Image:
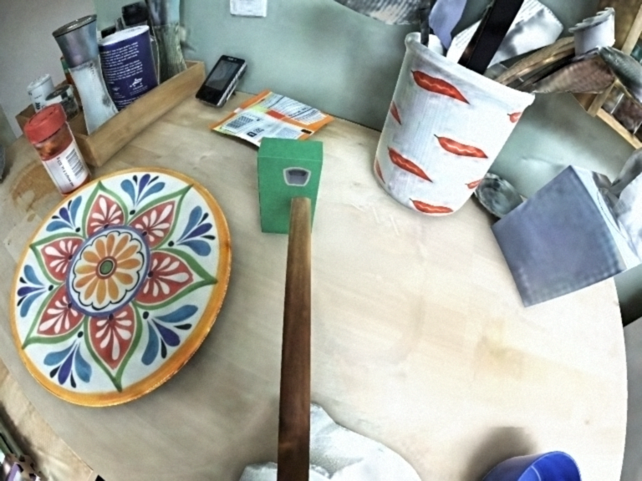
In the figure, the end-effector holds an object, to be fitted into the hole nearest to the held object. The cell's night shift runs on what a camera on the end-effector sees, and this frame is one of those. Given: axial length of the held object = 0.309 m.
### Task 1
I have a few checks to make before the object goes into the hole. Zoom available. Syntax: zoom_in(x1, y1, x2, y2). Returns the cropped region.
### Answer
zoom_in(240, 150, 350, 260)
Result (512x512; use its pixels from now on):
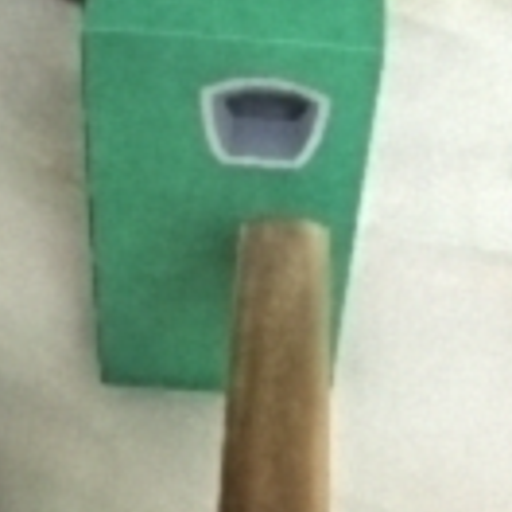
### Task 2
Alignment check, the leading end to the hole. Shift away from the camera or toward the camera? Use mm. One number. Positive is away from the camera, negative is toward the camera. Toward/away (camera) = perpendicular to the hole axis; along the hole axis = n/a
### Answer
-7
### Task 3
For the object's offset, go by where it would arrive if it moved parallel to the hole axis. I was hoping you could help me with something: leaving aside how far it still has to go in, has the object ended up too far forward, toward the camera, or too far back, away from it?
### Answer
back
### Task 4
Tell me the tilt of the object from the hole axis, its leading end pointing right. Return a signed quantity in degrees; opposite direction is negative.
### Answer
-1
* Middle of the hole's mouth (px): x=263, y=123
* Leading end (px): x=283, y=241
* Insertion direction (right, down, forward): [0.00, -0.82, 0.58]
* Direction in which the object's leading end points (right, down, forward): [-0.01, -0.82, 0.57]
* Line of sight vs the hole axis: 42 deg
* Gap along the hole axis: 20 mm
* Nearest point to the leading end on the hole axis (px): x=256, y=207
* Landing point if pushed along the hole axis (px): x=289, y=156
